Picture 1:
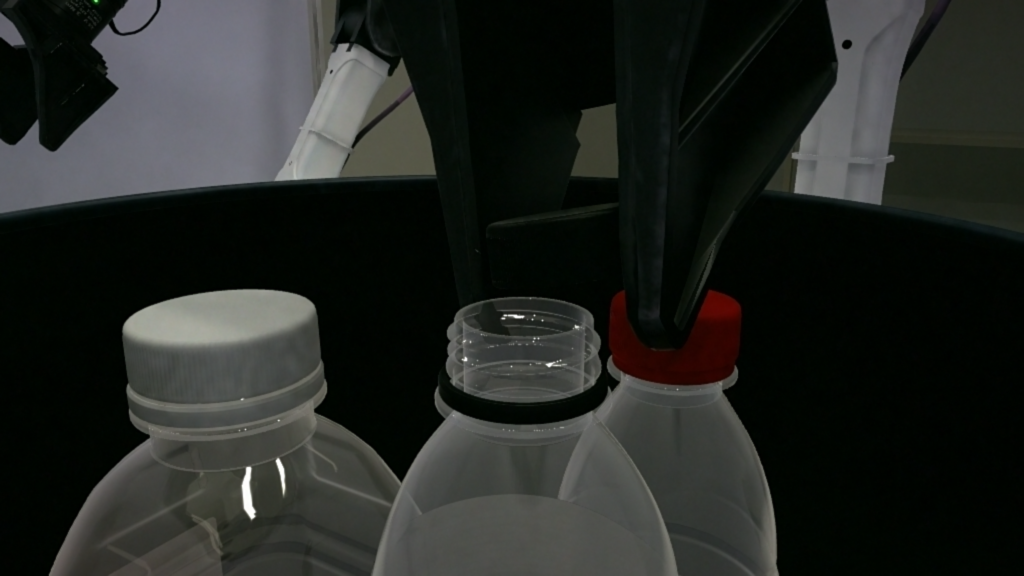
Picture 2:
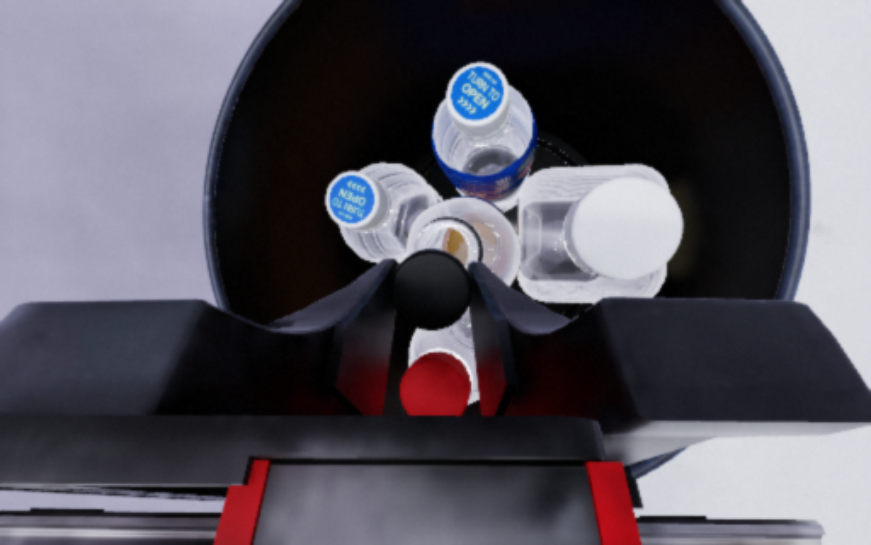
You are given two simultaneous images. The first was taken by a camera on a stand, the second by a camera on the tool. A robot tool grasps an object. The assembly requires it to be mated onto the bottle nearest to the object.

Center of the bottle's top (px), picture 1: (523, 315)
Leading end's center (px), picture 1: (571, 273)
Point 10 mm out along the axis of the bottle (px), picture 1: (524, 260)
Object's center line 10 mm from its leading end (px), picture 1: (564, 220)
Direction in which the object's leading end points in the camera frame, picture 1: [0.15, 0.98, 0.13]
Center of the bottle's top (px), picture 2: (441, 252)
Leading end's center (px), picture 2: (431, 286)
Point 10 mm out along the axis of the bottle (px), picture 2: (436, 252)
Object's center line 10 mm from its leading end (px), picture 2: (431, 290)
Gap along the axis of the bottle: 5.2 mm
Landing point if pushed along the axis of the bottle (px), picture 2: (434, 285)
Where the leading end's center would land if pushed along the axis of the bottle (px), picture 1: (571, 299)
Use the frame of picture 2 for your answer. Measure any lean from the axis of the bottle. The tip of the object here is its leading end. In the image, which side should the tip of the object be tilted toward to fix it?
Right
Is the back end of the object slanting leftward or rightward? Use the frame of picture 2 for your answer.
It slants rightward.
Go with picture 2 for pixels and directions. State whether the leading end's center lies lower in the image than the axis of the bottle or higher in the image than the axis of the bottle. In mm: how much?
Lower, 13.3 mm
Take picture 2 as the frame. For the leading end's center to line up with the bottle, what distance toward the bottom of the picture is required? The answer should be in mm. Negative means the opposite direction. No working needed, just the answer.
-13.3
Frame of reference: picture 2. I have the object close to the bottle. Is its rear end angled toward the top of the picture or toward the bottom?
Bottom
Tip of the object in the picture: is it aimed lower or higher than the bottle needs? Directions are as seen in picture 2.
higher
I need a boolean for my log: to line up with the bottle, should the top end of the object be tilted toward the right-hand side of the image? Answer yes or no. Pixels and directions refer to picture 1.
yes
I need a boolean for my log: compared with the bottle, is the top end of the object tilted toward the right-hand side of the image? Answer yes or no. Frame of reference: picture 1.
no
